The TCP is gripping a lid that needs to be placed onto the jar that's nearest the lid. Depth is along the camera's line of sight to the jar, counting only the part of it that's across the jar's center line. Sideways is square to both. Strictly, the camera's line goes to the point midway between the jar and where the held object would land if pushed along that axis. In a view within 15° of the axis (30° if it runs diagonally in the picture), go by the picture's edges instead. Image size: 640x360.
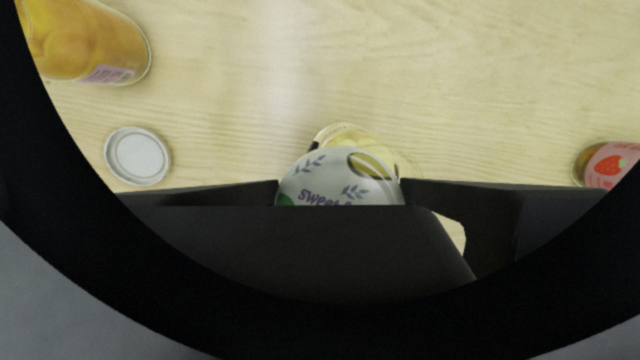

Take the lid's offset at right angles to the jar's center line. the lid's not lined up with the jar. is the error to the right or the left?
to the left

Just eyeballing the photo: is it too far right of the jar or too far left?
It's too far left.

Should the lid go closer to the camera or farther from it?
Farther

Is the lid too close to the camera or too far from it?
Too close

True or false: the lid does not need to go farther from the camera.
False

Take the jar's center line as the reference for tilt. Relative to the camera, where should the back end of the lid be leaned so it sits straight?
Away from the camera

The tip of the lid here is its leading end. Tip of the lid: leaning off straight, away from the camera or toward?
Away

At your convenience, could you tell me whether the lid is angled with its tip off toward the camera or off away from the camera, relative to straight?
Away

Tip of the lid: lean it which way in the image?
Left
